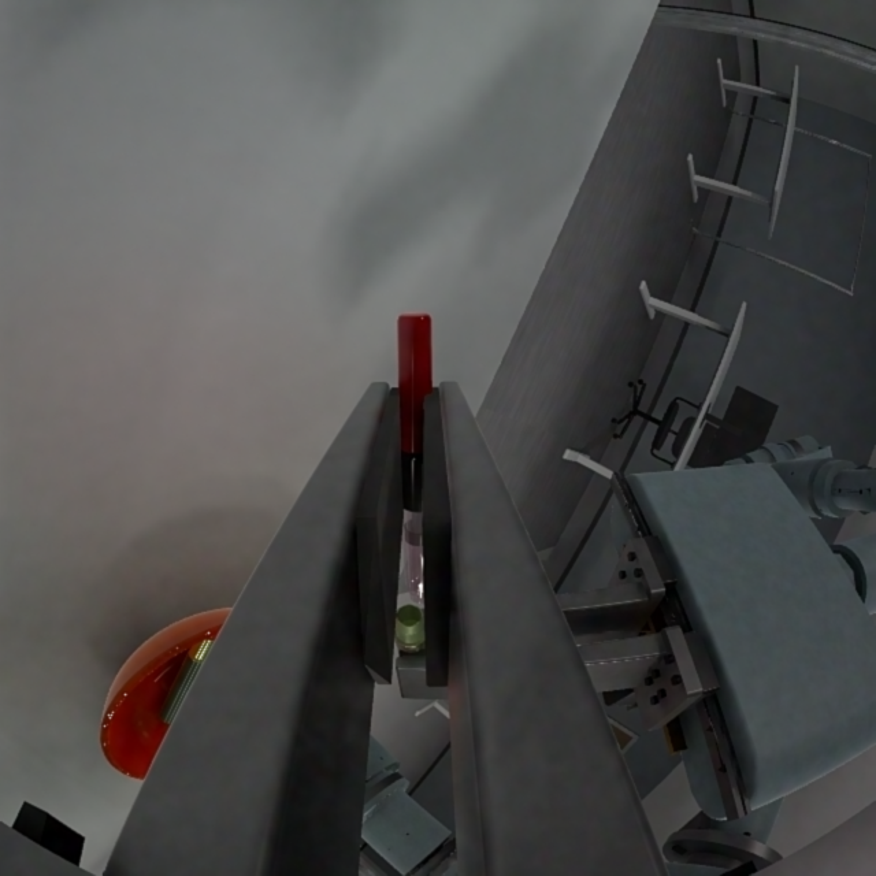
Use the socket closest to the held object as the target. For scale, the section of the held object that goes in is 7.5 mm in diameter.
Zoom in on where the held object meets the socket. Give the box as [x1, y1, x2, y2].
[340, 470, 560, 690]
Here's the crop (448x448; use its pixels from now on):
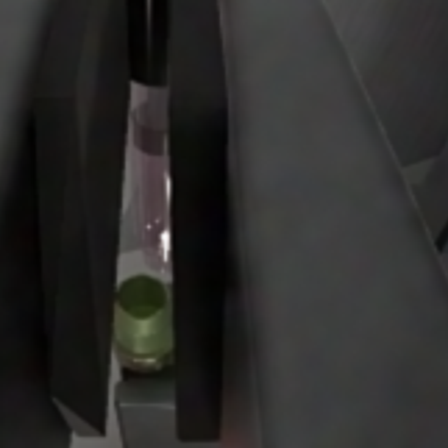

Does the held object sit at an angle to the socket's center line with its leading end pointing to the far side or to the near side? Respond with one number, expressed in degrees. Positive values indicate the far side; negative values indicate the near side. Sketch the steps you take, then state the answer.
If it were straight, the held object would be seen about 33° from end-on
It's seen about 44° from end-on
Its rear end leans 44 - 33 = 11° to the far side, so its leading end points to the near side
Answer: -11

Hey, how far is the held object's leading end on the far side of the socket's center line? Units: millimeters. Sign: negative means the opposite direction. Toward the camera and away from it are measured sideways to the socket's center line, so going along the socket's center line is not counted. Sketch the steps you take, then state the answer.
Leading end at (164, 257), socket at (141, 296)
Gap along the axis ≈ 16.7 mm
Pushed straight in, it lands at (166, 318)
Its miss has a component of 23.5 px to the near side
Scale that way ≈ 5.9 px/mm
Offset = 23.5 / 5.9 = 4.0 mm
Answer: -4.0

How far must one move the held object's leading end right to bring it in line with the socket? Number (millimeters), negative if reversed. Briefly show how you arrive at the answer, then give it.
Leading end at (164, 257), socket at (141, 296)
Gap along the axis ≈ 16.7 mm
Pushed straight in, it lands at (166, 318)
Its miss has a component of 23.6 px right
Scale that way ≈ 6.97 px/mm
Offset = 23.6 / 6.97 = 3.4 mm
Answer: -3.4
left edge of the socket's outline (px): (116, 297)
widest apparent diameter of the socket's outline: 50 px
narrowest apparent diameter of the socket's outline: 41 px
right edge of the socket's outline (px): (166, 295)
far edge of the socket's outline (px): (140, 275)
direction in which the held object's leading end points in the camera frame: [0.00, 0.90, 0.43]
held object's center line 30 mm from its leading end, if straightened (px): (159, 101)
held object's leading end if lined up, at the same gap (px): (137, 233)
